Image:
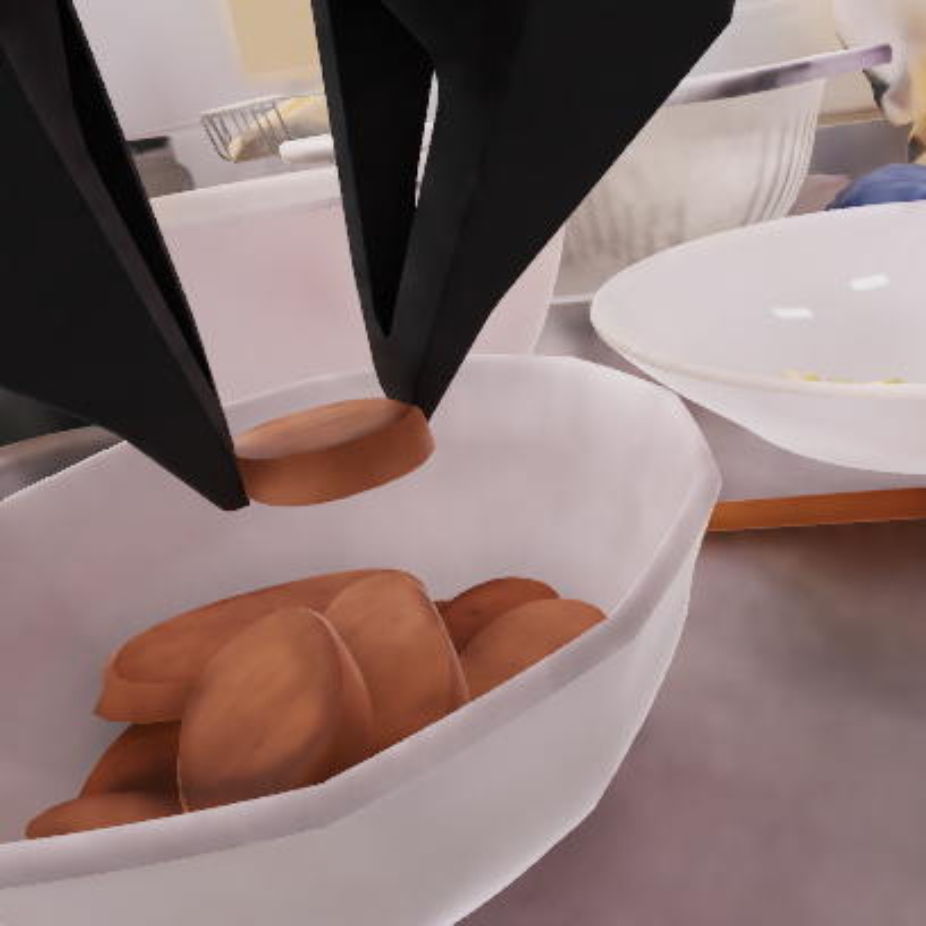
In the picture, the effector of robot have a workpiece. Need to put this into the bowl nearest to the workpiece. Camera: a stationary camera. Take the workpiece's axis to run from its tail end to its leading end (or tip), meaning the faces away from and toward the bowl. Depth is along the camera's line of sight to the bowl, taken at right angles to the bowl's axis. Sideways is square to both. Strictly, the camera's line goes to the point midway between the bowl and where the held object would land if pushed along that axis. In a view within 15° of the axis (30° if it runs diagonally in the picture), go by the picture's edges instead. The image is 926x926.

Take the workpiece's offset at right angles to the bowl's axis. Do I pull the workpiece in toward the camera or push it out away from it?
Push it out away from the camera, 6.1 mm.
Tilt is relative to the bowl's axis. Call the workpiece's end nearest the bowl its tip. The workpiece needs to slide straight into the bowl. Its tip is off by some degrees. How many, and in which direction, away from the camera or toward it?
12.3 degrees, toward the camera.
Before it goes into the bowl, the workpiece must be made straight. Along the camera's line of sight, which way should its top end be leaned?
Toward the camera
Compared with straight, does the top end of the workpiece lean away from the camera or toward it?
away
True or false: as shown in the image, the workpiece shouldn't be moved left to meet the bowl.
False
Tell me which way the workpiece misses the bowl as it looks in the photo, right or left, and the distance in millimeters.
Right, 3.2 millimeters
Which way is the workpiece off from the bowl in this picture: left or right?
right
